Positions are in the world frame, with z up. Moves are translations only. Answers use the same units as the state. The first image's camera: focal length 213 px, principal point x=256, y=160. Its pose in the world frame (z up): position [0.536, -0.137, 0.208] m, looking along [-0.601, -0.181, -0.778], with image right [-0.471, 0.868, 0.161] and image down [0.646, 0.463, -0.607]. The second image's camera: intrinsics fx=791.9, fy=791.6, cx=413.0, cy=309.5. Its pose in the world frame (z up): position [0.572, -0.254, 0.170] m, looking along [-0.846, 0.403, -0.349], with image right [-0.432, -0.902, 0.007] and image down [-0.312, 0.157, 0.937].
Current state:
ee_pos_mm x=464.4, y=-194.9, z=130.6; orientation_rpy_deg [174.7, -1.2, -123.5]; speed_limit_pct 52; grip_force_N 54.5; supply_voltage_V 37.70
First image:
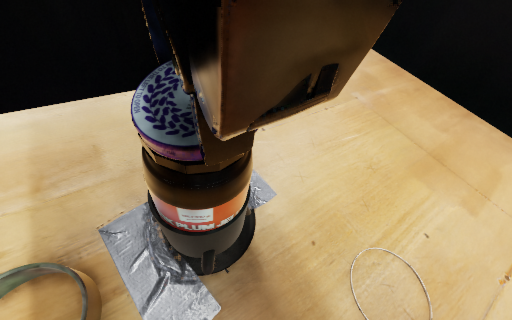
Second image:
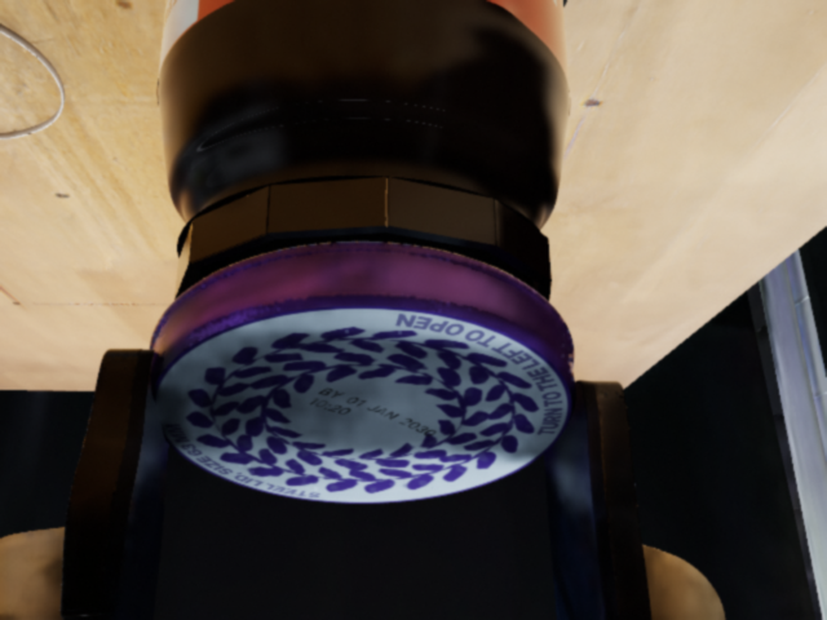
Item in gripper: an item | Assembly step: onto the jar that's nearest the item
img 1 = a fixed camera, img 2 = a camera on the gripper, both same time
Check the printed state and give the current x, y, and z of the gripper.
x=464.4, y=-194.9, z=130.6
